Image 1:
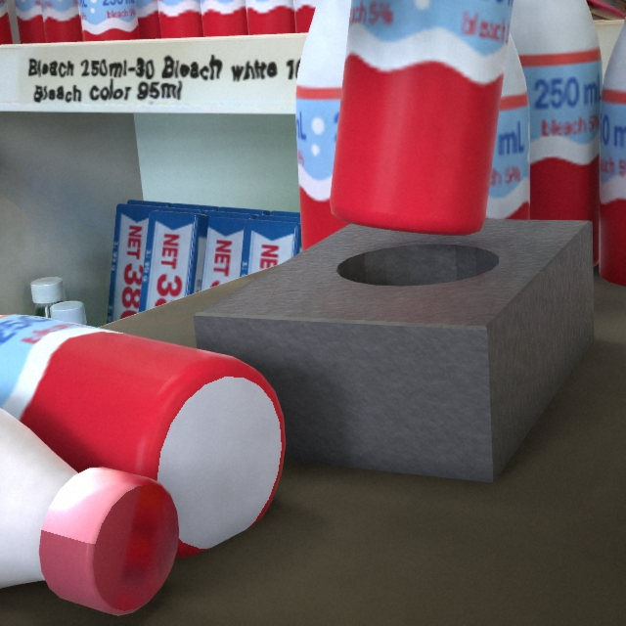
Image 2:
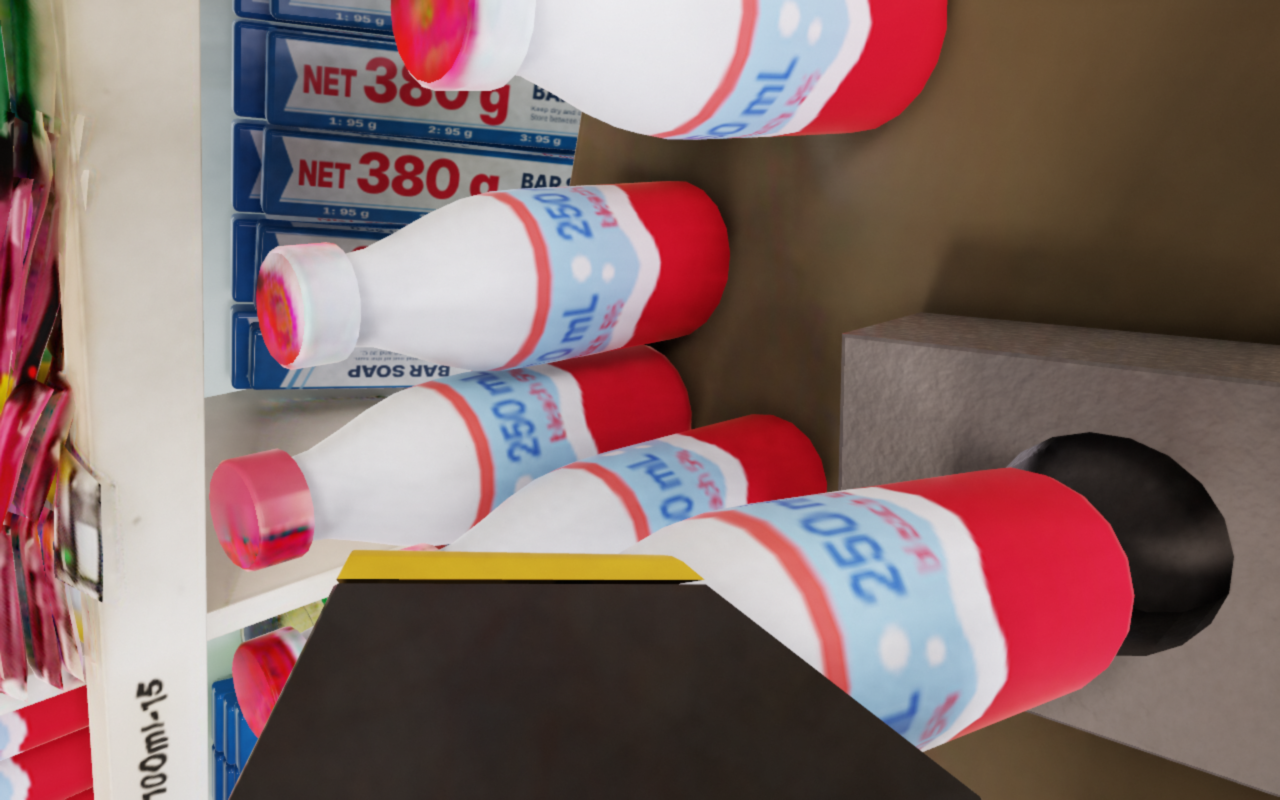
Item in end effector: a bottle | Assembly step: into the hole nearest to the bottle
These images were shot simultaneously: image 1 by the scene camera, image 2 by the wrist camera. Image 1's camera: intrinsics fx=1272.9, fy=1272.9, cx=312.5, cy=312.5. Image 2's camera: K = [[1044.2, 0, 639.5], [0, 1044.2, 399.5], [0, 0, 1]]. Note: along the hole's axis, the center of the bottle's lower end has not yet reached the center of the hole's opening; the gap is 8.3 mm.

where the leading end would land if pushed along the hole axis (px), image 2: (1043, 565)
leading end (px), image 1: (405, 226)

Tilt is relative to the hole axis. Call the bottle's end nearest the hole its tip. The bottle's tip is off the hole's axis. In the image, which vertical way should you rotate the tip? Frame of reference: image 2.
Up

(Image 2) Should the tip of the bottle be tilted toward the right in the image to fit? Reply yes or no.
no

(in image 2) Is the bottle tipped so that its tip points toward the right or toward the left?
Its tip points toward the right.
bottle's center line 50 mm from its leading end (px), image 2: (864, 620)
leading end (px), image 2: (1027, 577)
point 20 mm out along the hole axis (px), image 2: (1061, 576)
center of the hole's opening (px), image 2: (1098, 545)
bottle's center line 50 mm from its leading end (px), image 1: (426, 52)
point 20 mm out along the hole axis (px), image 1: (413, 194)
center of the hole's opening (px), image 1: (417, 263)
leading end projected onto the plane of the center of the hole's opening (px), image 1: (407, 254)

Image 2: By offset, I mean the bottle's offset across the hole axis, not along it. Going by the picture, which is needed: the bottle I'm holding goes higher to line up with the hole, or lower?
higher

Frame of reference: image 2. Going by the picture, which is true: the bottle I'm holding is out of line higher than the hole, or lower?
lower
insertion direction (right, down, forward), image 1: [0.08, 0.96, 0.27]

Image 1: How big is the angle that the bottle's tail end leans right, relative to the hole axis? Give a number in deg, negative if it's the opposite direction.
10

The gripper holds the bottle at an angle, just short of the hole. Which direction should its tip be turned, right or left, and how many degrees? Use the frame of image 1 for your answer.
Right, 10 degrees

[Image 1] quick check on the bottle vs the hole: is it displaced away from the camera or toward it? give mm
away from the camera, 12 mm

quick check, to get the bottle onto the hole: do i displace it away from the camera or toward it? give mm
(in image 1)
toward the camera, 12 mm

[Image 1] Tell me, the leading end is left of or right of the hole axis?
left

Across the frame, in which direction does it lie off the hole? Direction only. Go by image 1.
left
